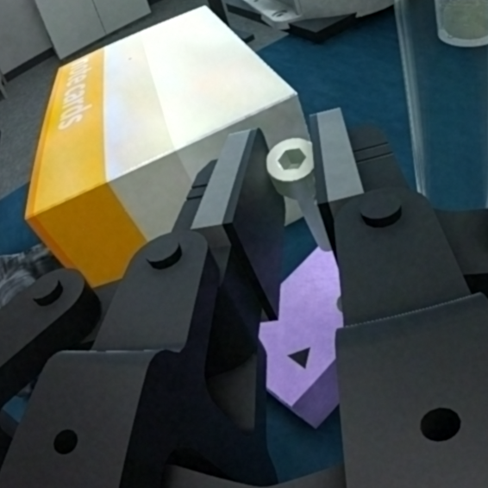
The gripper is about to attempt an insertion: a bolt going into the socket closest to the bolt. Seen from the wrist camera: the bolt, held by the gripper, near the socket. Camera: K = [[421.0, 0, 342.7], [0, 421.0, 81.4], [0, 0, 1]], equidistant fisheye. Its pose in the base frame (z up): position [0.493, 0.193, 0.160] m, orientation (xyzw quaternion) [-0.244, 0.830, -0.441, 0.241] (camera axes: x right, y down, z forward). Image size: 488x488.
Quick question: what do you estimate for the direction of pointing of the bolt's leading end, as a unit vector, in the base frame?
[0.15, -0.14, -0.98]
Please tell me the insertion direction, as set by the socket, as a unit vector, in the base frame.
[0.00, 0.00, -1.00]
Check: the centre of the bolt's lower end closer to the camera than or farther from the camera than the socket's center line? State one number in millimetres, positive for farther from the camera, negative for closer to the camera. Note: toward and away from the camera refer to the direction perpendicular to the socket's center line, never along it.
+2.0
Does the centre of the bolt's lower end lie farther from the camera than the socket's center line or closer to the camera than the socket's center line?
farther
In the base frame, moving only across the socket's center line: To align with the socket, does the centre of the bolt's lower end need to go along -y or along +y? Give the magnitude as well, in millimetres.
0.9 mm +y
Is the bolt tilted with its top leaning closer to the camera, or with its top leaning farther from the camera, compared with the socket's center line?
closer
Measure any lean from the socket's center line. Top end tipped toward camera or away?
toward
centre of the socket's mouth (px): x=350, y=302
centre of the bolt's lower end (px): x=328, y=243
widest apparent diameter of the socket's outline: 28 px
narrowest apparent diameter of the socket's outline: 23 px
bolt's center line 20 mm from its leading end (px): x=313, y=210
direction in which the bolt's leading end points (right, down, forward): [0.16, 0.73, 0.66]
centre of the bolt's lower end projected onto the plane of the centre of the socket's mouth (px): x=347, y=298
